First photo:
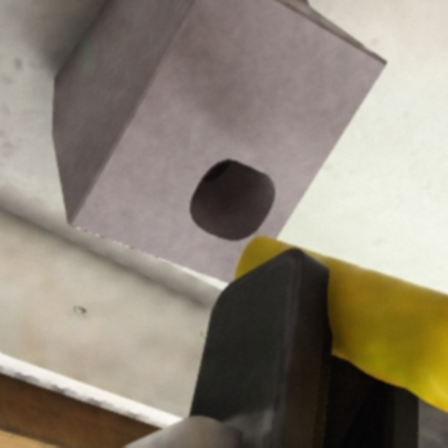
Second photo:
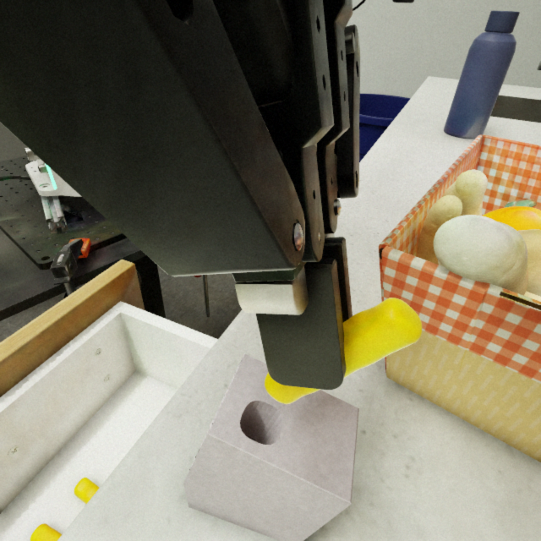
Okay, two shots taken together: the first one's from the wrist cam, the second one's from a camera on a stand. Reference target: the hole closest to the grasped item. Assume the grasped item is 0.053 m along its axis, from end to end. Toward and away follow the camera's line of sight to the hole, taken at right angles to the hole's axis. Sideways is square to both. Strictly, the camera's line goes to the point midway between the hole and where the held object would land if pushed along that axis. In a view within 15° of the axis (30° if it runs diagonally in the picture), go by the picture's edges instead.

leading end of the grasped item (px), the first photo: (260, 272)
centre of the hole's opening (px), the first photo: (233, 200)
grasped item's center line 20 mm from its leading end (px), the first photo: (321, 298)
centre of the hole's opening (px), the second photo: (262, 421)
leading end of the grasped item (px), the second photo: (276, 386)
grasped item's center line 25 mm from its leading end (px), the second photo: (330, 357)
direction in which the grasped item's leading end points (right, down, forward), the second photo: [-0.64, 0.53, 0.55]
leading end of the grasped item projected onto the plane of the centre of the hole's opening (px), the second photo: (256, 419)
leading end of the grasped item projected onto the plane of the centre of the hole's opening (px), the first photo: (227, 212)
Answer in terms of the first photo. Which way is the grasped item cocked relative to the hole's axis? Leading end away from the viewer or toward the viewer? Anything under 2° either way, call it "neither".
away
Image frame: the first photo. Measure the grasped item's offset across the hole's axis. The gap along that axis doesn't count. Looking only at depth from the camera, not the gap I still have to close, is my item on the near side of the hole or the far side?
It's on the far side.
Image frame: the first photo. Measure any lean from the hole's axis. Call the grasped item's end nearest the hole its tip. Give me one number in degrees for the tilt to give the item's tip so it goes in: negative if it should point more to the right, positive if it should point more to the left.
-18°
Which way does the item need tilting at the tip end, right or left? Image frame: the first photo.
Right
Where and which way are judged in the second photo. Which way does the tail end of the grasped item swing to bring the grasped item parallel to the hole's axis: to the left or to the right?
left
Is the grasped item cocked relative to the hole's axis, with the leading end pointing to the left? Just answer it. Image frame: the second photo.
yes
